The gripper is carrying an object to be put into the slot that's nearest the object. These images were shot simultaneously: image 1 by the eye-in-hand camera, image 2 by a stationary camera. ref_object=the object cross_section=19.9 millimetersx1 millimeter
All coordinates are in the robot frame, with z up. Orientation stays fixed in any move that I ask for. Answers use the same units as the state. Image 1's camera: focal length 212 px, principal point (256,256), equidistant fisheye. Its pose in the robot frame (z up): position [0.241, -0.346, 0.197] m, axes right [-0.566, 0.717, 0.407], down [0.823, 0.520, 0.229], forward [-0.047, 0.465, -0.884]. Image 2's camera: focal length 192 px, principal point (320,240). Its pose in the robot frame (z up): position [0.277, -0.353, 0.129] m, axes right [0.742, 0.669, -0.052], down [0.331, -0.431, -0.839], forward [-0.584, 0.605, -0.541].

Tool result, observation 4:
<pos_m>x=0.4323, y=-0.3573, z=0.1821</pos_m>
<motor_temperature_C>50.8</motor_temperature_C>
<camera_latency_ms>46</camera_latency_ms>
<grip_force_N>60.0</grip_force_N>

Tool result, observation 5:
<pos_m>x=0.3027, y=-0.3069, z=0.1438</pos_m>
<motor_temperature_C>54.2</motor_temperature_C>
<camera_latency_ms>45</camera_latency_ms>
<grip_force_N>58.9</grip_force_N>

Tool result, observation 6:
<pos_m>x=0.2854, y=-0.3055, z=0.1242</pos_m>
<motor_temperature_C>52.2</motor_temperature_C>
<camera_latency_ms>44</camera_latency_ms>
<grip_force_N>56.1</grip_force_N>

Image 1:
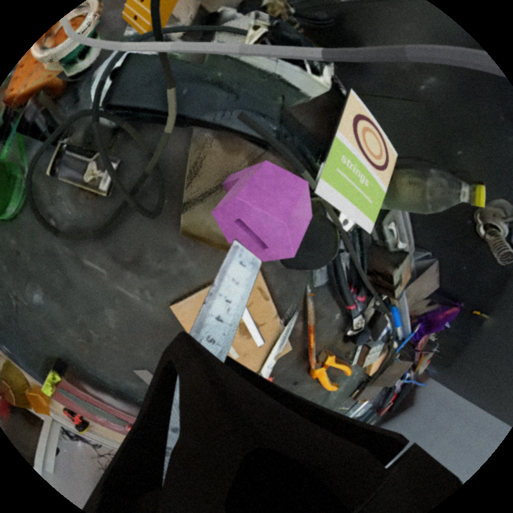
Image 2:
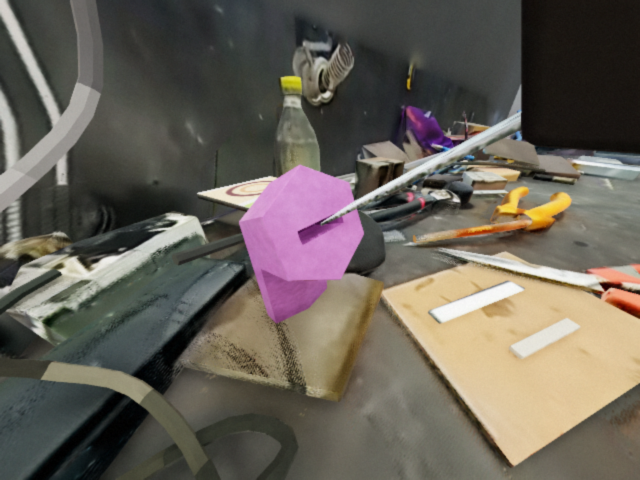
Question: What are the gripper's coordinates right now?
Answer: x=0.2854, y=-0.3055, z=0.1242
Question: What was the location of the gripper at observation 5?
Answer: x=0.3027, y=-0.3069, z=0.1438
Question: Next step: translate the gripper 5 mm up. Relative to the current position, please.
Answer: x=0.0000, y=0.0000, z=0.0050
